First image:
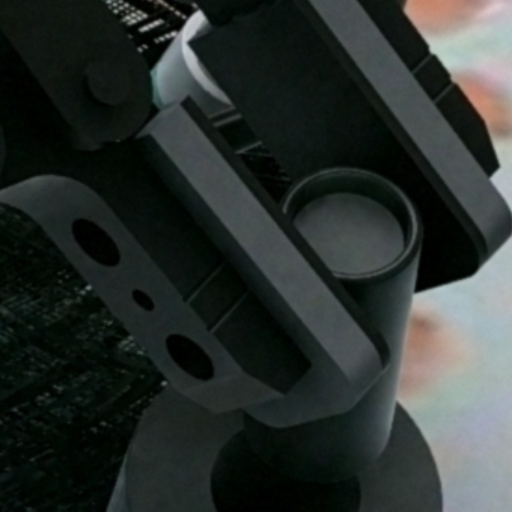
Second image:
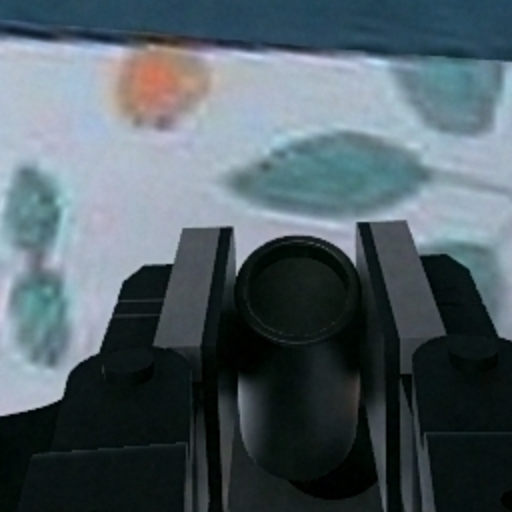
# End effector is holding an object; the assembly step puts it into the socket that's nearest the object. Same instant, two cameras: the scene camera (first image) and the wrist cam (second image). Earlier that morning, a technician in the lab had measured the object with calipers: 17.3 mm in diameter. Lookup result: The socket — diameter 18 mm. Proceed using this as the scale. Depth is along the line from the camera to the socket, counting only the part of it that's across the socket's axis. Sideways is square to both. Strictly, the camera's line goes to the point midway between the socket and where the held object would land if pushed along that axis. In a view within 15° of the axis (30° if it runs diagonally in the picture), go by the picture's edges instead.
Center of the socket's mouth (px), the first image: [285, 488]
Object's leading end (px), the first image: [316, 420]
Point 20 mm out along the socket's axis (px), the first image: [319, 413]
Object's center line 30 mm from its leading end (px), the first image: [341, 273]
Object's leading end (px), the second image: [298, 424]
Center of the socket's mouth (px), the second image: [331, 445]
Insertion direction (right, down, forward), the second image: [-0.02, 0.78, 0.62]
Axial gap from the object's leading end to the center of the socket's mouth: 8.2 mm
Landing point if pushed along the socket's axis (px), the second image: [298, 454]
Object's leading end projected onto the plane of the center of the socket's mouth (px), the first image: [303, 451]
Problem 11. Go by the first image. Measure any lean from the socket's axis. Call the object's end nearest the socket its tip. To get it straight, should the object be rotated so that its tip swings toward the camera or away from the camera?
Away from the camera
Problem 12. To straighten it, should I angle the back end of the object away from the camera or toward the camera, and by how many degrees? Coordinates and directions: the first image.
Toward the camera, 3 degrees
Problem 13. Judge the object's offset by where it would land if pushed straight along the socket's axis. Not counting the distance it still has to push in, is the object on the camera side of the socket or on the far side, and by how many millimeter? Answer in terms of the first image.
On the far side, 5.5 mm.
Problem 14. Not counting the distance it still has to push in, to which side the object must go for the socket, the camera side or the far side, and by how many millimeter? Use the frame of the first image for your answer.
To the camera side, 5.5 mm.
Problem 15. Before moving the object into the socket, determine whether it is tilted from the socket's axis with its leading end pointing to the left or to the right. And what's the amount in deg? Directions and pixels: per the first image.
Right, 8°
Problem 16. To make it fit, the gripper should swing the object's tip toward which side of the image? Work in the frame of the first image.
Left
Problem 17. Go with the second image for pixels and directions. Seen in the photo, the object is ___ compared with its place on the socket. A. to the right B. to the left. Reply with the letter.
B
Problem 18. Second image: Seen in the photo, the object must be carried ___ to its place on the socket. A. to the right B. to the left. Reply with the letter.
A
